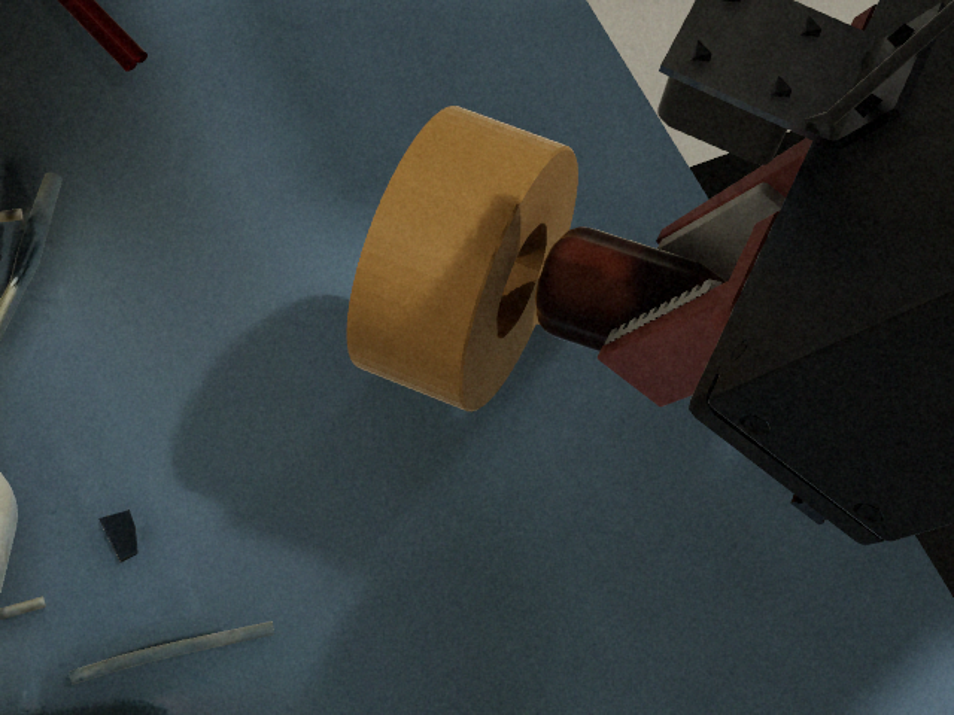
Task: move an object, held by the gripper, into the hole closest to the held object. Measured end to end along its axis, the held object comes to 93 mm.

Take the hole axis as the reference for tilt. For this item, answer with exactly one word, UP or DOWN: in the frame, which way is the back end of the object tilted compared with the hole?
UP

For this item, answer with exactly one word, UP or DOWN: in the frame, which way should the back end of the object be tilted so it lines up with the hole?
DOWN

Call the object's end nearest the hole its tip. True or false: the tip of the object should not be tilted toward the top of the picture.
False

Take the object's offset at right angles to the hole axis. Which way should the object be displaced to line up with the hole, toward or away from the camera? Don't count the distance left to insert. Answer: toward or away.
away

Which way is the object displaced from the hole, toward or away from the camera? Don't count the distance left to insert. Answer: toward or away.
toward

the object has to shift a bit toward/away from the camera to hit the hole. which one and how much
away, 4 mm

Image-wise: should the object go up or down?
Down

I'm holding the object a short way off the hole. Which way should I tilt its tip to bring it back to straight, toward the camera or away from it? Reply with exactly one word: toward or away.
toward
